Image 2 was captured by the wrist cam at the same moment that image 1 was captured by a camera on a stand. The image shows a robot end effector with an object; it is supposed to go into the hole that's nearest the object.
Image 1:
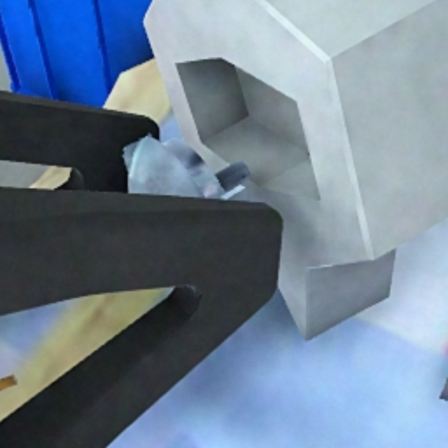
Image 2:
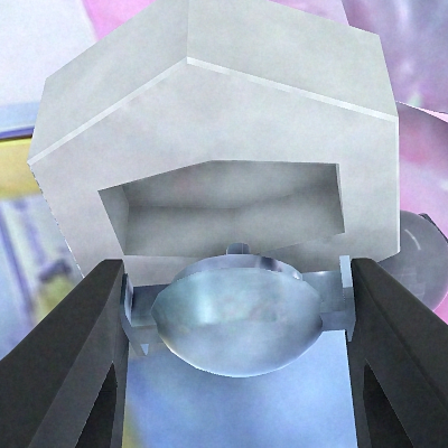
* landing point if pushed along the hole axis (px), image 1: [255, 163]
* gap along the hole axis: 2 mm
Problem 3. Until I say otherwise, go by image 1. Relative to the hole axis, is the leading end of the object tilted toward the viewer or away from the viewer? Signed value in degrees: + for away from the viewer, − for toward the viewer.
-2
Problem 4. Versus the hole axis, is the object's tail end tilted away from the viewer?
yes
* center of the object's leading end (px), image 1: [244, 169]
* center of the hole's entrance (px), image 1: [241, 125]
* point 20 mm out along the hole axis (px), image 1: [128, 188]
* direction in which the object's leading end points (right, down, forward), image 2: [0.01, -0.73, 0.68]
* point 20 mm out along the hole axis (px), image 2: [226, 333]
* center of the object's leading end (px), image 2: [238, 249]
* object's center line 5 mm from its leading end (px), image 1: [217, 186]
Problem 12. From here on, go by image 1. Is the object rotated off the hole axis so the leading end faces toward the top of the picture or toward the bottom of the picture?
up
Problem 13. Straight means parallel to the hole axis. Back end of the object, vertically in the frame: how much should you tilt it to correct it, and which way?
2°, up
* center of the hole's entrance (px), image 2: [224, 212]
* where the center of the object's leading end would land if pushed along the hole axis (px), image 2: [238, 238]
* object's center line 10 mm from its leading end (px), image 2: [239, 308]
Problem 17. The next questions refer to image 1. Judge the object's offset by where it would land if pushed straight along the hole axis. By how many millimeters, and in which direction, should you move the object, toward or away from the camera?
2 mm toward the camera
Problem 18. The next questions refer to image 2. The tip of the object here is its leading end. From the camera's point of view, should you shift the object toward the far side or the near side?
The near side
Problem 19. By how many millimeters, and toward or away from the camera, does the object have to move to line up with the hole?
6 mm toward the camera.
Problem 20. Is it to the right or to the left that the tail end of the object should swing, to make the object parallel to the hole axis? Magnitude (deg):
1° right
